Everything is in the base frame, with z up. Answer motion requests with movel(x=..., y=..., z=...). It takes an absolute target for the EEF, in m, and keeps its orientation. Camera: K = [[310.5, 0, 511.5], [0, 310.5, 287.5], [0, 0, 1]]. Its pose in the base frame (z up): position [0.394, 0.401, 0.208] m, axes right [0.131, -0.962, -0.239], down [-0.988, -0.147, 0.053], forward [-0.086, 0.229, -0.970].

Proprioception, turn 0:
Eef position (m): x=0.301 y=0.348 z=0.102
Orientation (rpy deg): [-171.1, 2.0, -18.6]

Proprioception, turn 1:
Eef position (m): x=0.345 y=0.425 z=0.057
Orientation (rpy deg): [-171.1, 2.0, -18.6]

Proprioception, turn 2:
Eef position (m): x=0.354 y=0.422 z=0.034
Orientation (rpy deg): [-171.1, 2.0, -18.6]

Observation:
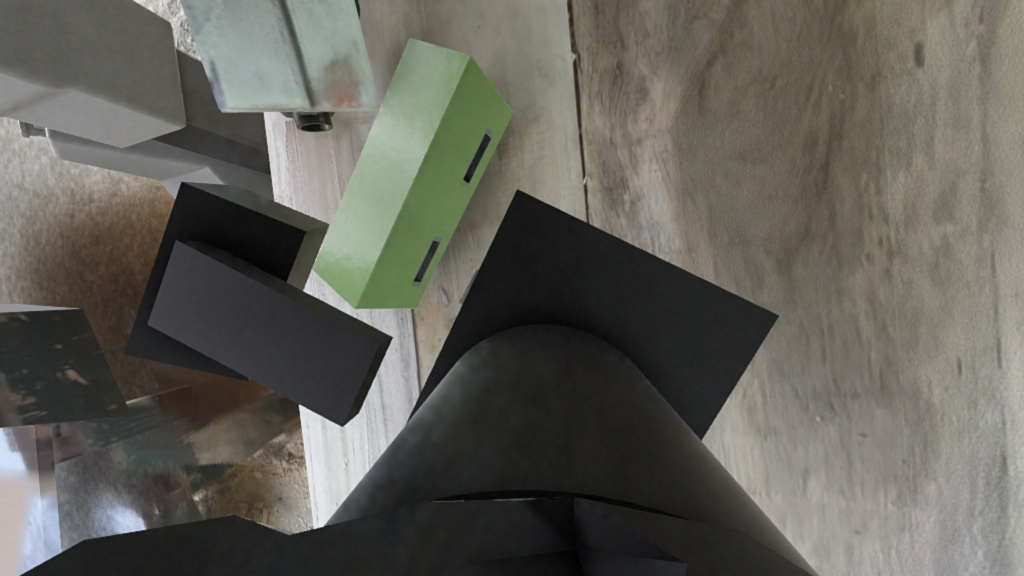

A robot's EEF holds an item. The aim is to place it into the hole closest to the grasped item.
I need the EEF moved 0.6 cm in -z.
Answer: movel(x=0.354, y=0.422, z=0.028)
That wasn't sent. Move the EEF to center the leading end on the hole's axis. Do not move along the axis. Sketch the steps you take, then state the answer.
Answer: Now at x=0.354 y=0.422 z=0.034
Move by x=-0.001 y=0.002 z=0.007
x: 0.354 - 0.001 = 0.353
y: 0.422 + 0.002 = 0.424
z: 0.034 + 0.007 = 0.041
Answer: movel(x=0.353, y=0.424, z=0.041)
